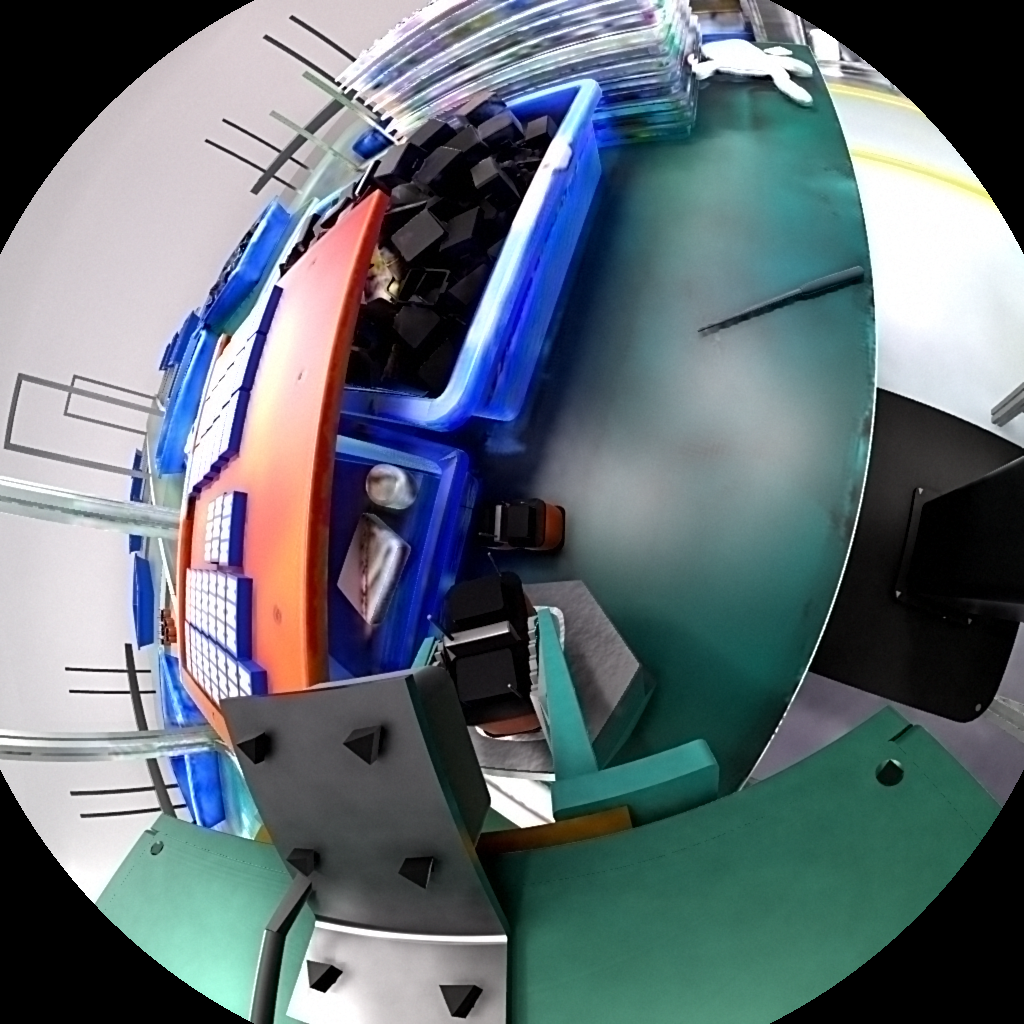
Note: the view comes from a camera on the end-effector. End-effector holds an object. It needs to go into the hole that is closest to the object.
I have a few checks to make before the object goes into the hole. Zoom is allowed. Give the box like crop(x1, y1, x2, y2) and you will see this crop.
crop(410, 570, 650, 810)
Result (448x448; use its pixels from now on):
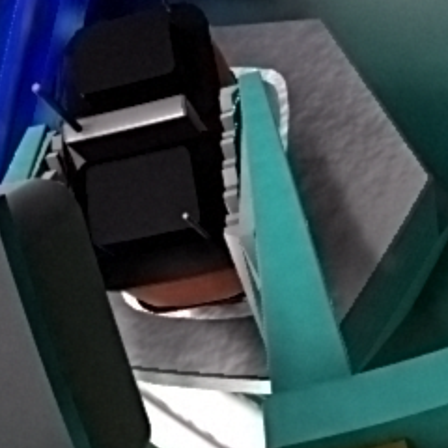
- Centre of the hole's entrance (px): x=206, y=186
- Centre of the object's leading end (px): x=189, y=186
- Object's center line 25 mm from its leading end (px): x=154, y=146
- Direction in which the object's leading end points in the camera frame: [0.26, 0.63, 0.73]
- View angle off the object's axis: 23°
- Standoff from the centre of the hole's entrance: 11.5 mm
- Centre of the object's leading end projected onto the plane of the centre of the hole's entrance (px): x=205, y=202
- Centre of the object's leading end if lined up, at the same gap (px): x=191, y=168

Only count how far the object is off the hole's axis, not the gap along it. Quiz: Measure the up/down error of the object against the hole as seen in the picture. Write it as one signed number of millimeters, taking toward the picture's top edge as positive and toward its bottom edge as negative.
-4.1 mm

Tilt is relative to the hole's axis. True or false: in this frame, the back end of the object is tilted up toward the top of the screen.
False

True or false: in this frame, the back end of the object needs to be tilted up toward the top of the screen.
True

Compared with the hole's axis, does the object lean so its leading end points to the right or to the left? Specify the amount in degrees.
Left, 3°

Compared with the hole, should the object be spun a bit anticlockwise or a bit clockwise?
clockwise

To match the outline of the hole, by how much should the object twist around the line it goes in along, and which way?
Clockwise, 15°.
